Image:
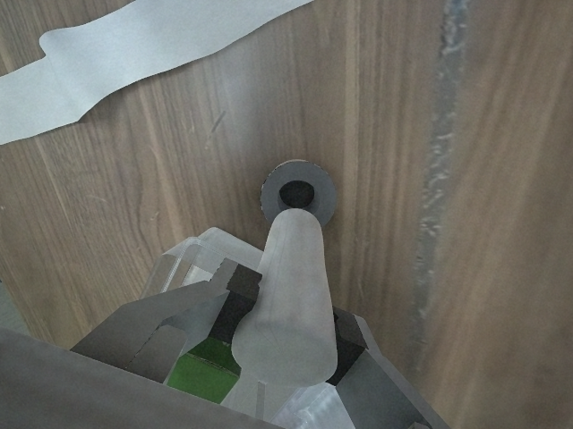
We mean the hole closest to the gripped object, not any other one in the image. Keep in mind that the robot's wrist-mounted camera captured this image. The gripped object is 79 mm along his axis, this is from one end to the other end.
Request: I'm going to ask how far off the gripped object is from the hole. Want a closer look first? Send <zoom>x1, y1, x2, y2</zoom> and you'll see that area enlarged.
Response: <zoom>170, 70, 420, 320</zoom>
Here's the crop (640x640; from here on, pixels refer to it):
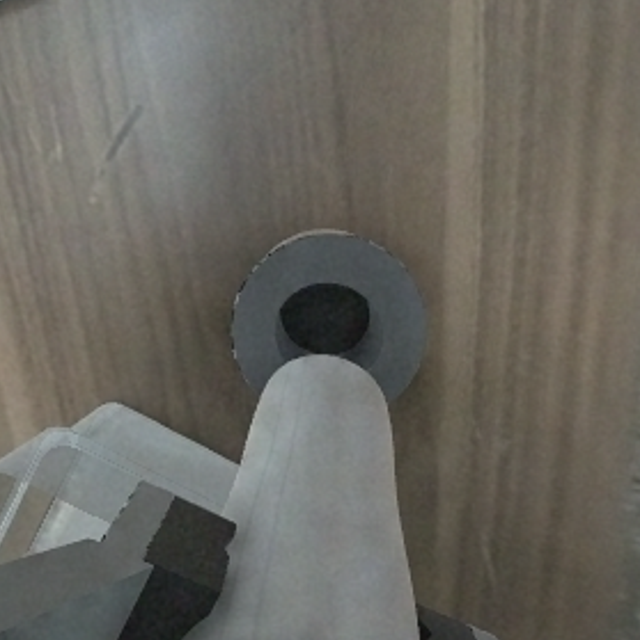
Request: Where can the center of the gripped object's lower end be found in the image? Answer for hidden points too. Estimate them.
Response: (324, 406)
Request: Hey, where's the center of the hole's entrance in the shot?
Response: (328, 334)
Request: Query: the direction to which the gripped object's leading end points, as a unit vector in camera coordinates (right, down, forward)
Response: [0.09, -0.41, 0.91]
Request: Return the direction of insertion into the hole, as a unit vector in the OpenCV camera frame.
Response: [0.01, -0.29, 0.96]
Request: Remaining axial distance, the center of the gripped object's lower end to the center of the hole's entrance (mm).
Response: Can't tell exactly when looking along the axis: probably 24 to 40 mm. A side view would settle it.
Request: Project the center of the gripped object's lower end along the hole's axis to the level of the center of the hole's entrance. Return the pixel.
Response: (321, 374)
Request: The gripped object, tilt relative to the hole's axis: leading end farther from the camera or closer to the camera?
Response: Closer
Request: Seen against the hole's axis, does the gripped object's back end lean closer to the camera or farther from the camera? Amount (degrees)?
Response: 6.5° farther
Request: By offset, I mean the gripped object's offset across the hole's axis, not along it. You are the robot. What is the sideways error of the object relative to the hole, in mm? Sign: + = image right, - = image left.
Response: -3.9 mm
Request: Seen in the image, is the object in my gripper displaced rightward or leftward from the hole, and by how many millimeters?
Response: Leftward, 3.9 mm
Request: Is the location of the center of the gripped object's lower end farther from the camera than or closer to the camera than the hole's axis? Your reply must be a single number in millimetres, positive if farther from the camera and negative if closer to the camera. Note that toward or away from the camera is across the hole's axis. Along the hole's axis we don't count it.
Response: +11.8
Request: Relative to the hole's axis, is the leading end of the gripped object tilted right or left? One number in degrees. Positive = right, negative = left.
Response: +5.8
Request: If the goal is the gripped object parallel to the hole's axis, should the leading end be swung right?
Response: No
